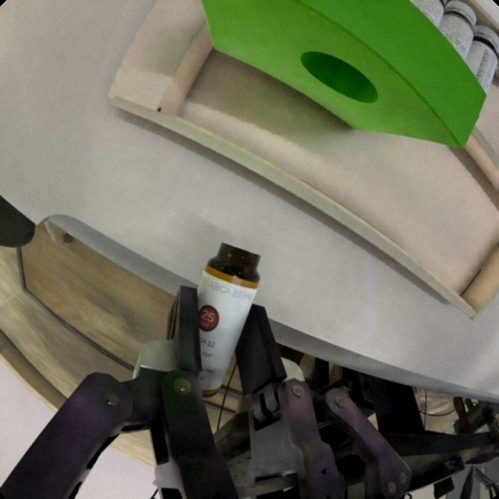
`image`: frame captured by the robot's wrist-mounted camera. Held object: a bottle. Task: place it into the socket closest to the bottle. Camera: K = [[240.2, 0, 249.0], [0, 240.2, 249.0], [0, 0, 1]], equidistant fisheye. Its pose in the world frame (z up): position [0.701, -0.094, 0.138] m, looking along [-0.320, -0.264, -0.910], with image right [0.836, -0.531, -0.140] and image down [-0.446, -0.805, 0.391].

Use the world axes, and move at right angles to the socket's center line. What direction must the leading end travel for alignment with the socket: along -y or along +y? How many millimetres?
+y, 1.1 mm

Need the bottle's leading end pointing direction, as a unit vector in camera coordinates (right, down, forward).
[0.33, -0.94, 0.01]

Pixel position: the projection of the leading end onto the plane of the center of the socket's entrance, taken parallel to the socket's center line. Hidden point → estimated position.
(336, 87)

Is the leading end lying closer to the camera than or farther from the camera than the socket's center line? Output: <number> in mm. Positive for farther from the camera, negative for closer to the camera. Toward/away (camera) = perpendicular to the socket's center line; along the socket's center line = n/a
10.7

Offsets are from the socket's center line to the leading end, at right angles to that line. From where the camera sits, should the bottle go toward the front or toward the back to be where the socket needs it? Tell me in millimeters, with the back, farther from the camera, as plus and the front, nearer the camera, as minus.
-10.7 mm

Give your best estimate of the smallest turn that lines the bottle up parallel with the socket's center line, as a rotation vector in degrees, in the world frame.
[12, -22, -10]

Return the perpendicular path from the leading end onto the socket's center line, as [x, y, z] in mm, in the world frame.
[-0.6, 1.1, 10.6]

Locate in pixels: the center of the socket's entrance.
(338, 78)

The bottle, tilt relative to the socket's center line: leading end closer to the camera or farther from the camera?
farther

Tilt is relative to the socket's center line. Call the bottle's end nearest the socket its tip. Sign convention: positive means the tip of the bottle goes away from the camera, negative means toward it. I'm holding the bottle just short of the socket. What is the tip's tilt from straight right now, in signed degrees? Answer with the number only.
25

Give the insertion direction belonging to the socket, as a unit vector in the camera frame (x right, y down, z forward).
[0.47, -0.78, -0.41]

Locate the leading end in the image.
(241, 248)

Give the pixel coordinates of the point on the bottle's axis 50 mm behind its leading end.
(205, 351)

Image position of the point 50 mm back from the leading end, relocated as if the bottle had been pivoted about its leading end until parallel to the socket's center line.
(199, 322)

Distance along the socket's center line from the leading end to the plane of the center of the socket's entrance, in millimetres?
76.3 mm

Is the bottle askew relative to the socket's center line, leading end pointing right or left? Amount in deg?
left, 11°
